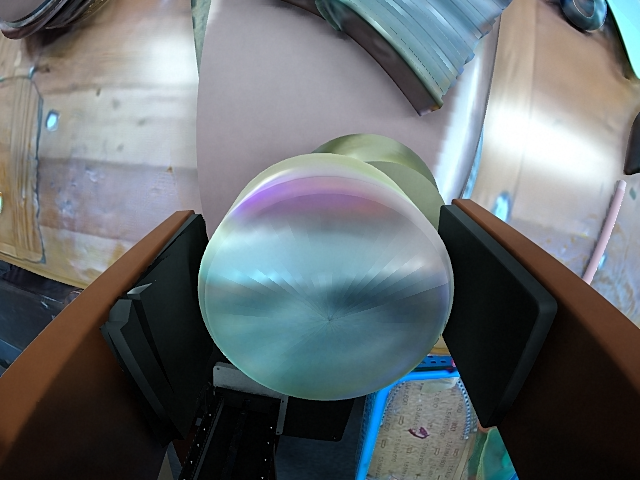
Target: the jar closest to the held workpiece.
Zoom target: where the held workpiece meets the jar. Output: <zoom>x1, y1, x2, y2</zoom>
<zoom>140, 10, 530, 400</zoom>
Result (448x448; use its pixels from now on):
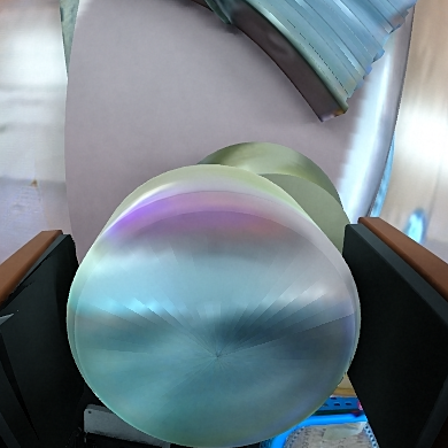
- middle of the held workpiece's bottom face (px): [211, 286]
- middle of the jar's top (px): [277, 257]
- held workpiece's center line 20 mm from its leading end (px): [214, 346]
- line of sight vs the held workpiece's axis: 27 degrees
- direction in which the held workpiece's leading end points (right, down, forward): [-0.02, -0.40, 0.92]
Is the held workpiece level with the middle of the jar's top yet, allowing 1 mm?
no
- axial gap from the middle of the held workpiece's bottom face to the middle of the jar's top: 10.2 mm
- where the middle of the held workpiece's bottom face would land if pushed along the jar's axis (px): [211, 272]
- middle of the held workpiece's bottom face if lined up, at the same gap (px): [286, 268]
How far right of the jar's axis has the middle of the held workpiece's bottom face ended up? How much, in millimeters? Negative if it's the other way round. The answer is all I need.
-15.4
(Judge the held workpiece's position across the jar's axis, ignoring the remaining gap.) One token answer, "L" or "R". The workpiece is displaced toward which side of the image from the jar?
L
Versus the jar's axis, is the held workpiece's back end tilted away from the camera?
yes
